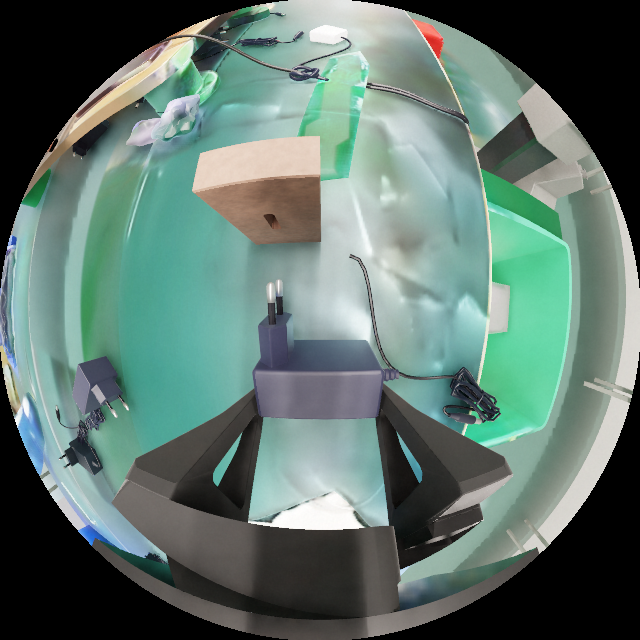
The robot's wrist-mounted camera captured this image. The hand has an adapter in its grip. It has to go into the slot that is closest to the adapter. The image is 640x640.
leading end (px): [275, 280]
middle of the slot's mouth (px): [273, 222]
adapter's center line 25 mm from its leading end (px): [277, 330]
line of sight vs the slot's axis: 70 degrees
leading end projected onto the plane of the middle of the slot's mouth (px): [276, 219]

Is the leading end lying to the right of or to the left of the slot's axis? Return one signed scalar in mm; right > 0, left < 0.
1.5

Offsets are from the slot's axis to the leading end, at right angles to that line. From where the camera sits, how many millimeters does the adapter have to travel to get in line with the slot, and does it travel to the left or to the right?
1.5 mm, to the left

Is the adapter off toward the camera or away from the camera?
toward the camera

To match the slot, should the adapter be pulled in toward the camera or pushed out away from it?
Pushed out

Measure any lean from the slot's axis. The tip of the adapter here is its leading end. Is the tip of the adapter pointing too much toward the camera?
Yes

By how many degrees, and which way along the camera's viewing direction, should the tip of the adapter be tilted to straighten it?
10° away from the camera

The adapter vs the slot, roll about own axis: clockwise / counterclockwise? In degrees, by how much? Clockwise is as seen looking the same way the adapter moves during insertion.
0 degrees

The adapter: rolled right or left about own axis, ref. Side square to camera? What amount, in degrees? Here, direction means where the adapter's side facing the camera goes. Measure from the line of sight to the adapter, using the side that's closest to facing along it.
12 degrees left

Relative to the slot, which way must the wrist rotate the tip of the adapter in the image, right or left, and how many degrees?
Right, 2 degrees
